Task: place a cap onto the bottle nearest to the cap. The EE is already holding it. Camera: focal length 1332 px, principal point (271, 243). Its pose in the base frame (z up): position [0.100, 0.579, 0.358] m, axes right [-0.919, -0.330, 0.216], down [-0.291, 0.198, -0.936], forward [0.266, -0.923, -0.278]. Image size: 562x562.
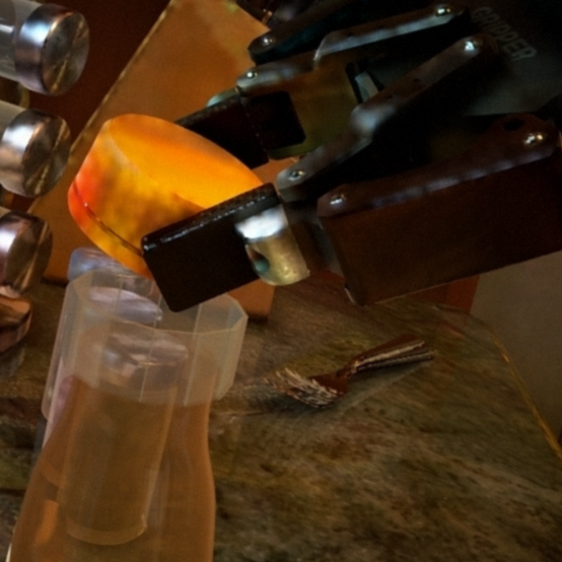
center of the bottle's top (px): (160, 299)
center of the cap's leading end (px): (153, 237)
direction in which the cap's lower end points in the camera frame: [-0.47, 0.81, 0.35]
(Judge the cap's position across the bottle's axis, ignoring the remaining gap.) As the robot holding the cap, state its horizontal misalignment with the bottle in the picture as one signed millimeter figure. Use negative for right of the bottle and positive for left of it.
+5.3 mm
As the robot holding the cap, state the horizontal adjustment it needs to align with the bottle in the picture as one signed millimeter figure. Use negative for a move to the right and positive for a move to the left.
-5.3 mm
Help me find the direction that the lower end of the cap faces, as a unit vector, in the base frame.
[0.29, 0.00, -0.96]
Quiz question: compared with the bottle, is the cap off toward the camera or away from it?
Away from it
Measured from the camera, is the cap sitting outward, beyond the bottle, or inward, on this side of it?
Outward
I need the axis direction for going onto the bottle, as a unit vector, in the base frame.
[0.00, 0.00, -1.00]
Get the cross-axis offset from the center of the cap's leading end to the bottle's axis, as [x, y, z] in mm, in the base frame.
[-8.8, 8.2, 0.0]
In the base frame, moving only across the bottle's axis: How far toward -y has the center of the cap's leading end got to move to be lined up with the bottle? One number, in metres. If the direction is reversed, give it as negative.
-0.0082
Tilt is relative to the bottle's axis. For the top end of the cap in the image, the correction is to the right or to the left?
left
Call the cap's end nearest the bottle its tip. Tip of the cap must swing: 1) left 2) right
2
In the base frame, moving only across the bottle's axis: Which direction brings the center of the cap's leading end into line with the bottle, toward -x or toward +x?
-x
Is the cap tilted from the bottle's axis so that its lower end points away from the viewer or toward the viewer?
away
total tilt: 17 degrees
